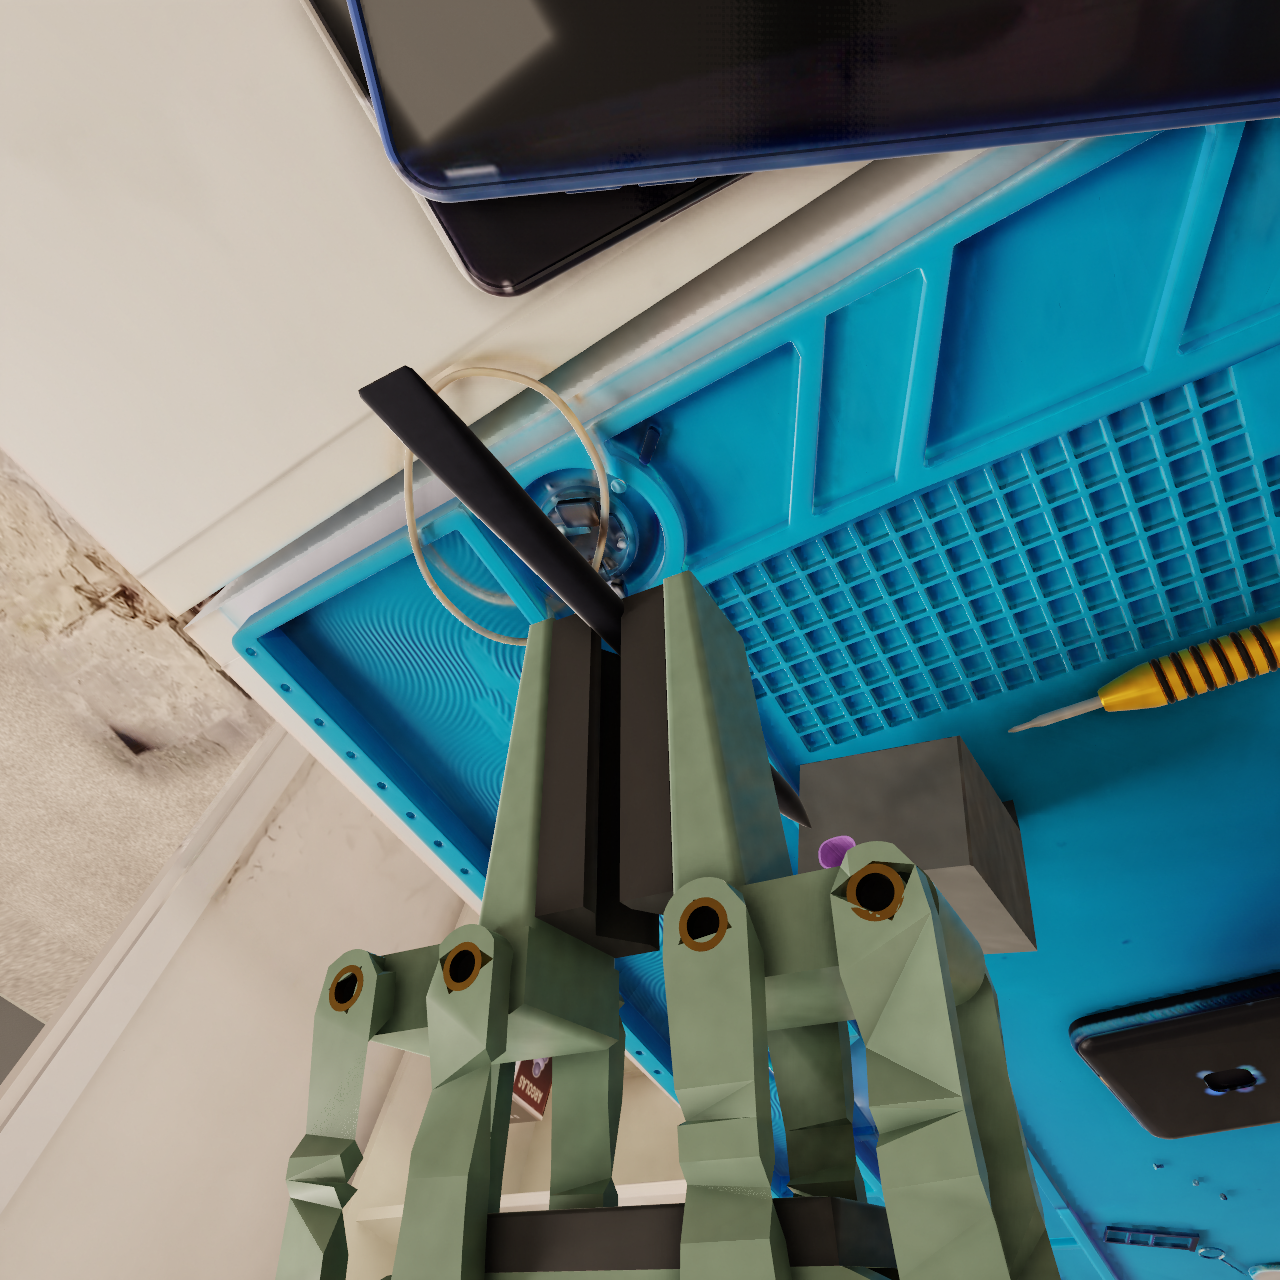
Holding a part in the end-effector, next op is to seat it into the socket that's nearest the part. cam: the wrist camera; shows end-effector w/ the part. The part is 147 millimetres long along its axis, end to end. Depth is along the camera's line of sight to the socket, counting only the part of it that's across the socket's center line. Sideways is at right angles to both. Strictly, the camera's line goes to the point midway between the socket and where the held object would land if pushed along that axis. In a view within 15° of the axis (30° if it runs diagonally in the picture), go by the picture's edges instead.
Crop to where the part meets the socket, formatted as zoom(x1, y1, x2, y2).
zoom(740, 750, 900, 910)
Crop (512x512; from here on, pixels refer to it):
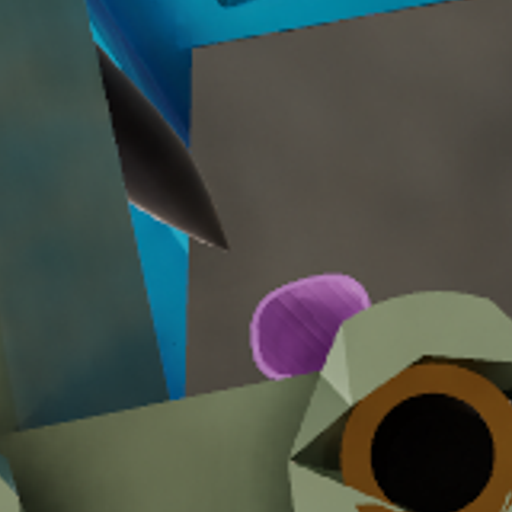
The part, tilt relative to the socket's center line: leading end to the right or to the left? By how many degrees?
0 deg
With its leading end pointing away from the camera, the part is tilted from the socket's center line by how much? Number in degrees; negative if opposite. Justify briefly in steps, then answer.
If it were straight, the part would be seen about 35° from end-on
It's seen about 28° from end-on
Its tail end leans 35 - 28 = 7° nearer to the camera, so its leading end points further from the camera
Answer: 7
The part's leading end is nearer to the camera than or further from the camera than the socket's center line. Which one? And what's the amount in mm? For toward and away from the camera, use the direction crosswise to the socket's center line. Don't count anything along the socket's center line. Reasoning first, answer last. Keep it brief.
Leading end at [226, 248], socket at [311, 327]
Gap along the axis ≈ 10.8 mm
Pushed straight in, it lands at [285, 308]
Its miss has a component of 32.3 px further from the camera
Scale that way ≈ 11.62 px/mm
Offset = 32.3 / 11.62 = 2.8 mm
Answer: 2.8 mm further
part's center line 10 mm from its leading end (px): [178, 198]
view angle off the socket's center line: 33 deg
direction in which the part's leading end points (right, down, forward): [0.48, 0.51, 0.71]
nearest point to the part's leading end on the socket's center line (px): [252, 268]
